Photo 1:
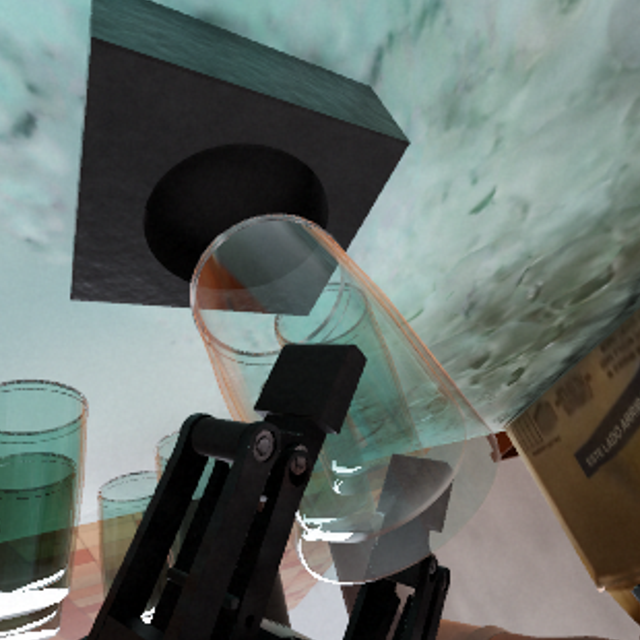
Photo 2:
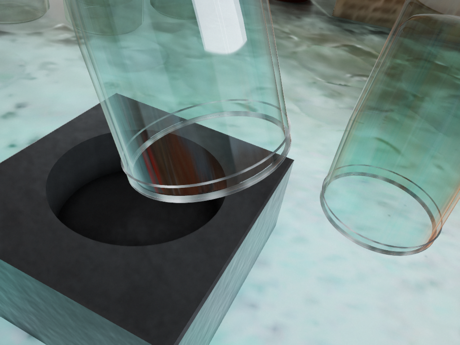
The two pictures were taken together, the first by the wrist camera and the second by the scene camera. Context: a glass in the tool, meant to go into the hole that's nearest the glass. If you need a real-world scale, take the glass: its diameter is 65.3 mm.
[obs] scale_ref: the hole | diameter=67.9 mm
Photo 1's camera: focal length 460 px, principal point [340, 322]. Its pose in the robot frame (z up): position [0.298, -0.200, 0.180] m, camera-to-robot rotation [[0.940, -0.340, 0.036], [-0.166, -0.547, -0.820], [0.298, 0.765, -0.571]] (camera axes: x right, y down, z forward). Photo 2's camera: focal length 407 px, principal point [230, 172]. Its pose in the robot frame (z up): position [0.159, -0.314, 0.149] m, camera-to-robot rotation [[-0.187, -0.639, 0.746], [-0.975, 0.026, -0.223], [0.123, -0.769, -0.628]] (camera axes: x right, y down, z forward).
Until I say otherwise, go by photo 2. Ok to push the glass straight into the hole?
No. Tilt the glass's rear end 18° right and 8° toward the camera, pivoting on its leading end. Shift the glass 25.9 mm left and 4.4 mm toward the camera. Then guide it straight in.
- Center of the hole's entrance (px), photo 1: [241, 227]
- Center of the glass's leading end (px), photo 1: [271, 290]
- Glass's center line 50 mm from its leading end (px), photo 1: [314, 359]
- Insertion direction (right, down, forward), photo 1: [-0.30, -0.77, 0.57]
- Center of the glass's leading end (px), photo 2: [208, 152]
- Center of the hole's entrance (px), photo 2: [140, 178]
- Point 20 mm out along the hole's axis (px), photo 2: [139, 136]
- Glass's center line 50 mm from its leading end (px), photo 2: [174, 20]
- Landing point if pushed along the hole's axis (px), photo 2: [206, 174]
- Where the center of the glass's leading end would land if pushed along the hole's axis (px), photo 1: [266, 270]
